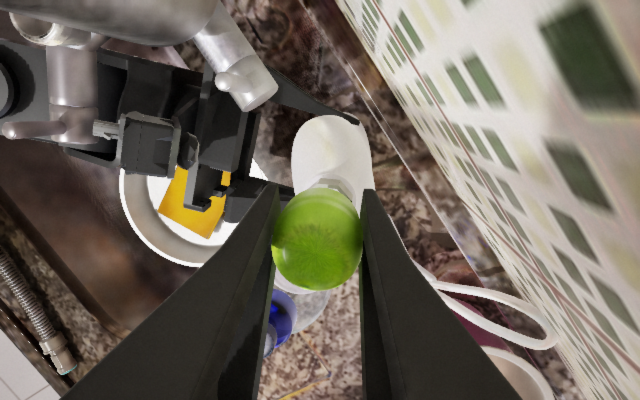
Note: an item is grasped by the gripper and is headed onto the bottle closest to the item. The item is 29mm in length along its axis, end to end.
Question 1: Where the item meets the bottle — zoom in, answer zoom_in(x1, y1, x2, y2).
zoom_in(240, 150, 390, 300)
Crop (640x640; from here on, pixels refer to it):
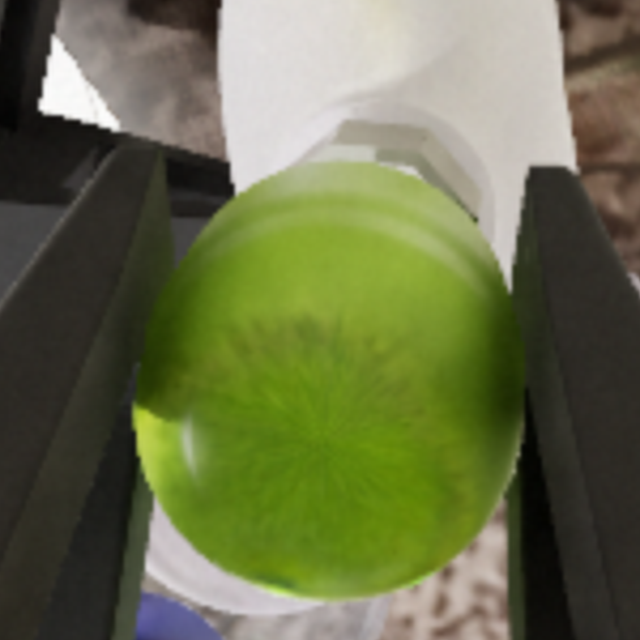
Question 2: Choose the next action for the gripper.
Swing the item's rear end 2.8 degrees to the left and 4.5 degrees away from the viewer, pivoting on its leading end. Then push it straight on.
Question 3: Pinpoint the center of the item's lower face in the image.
[342, 326]
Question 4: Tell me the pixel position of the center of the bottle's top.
[366, 253]
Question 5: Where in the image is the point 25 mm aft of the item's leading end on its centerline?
[326, 425]
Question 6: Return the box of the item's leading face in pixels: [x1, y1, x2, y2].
[173, 158, 512, 488]
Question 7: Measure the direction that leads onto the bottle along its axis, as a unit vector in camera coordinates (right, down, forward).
[0.11, -0.23, 0.97]
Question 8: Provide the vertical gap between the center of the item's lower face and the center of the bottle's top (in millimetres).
23.2 mm
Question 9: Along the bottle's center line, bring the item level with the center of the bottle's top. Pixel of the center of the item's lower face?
[370, 250]
